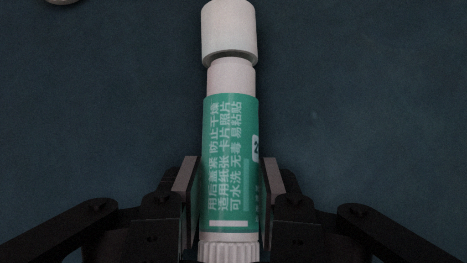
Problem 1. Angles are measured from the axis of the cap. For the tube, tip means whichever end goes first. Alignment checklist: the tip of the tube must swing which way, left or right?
left
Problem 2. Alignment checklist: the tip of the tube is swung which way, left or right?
right
